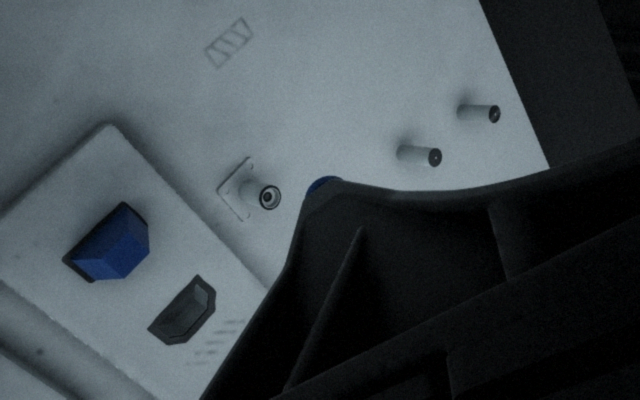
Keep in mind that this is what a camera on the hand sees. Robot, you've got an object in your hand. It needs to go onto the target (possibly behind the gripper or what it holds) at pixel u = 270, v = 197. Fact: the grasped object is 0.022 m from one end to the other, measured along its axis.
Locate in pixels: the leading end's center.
(327, 197)

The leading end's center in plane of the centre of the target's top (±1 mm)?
no

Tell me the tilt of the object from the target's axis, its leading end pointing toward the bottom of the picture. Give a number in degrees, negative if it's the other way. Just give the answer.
-17

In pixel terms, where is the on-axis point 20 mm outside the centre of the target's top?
(304, 208)

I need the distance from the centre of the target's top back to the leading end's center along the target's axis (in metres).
0.0285

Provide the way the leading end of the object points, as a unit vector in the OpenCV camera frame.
[-0.30, -0.38, 0.87]

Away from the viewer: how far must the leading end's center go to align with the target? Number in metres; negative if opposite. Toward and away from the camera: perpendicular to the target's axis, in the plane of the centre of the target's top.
-0.0006

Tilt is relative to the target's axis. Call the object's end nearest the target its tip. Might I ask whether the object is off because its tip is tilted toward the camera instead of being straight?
No

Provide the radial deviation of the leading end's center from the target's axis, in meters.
0.0051
